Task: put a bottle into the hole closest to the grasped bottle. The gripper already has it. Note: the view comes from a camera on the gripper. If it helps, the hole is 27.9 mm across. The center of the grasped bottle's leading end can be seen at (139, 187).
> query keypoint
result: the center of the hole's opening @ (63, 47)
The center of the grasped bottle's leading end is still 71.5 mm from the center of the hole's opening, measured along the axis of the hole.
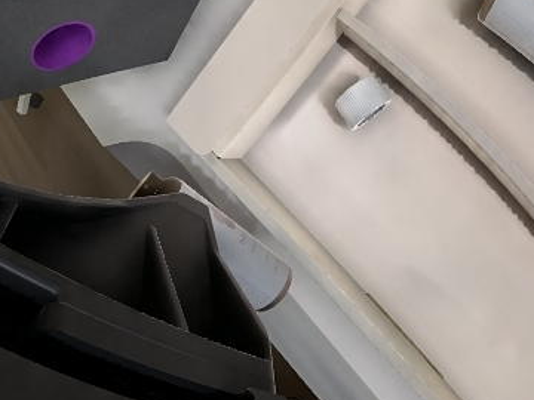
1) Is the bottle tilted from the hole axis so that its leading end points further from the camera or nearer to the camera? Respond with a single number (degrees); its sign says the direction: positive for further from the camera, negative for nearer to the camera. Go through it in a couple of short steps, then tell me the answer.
If it were straight, the bottle would be seen about 75° from end-on
It's seen about 97° from end-on
Its rear end leans 97 - 75 = 22° further from the camera, so its leading end points nearer to the camera
=> -22

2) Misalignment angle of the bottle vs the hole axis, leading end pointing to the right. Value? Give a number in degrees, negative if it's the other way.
-23

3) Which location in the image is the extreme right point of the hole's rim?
(91, 32)

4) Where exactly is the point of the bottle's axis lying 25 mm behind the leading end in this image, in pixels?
(190, 227)

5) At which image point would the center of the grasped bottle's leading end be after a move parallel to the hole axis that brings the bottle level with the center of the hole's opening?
(63, 46)

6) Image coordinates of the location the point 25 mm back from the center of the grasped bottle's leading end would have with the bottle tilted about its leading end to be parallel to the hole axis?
(172, 246)
